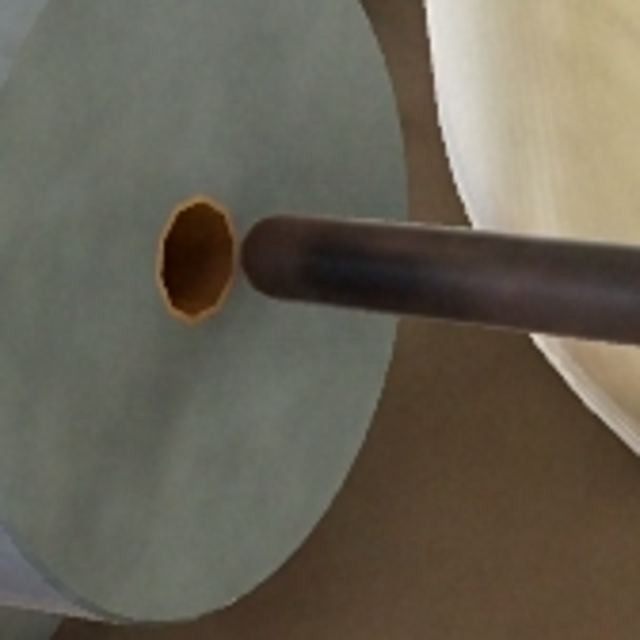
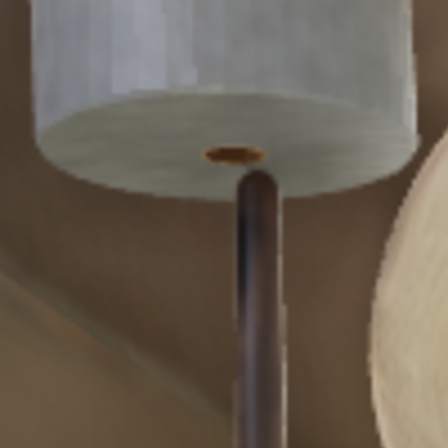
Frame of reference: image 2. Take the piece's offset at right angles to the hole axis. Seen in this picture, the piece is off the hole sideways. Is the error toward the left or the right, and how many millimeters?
Toward the right, 2.4 mm
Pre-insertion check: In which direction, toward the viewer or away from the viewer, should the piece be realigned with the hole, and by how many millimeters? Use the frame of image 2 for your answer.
Toward the viewer, 2.3 mm
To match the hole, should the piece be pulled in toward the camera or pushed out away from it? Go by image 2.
Pulled in
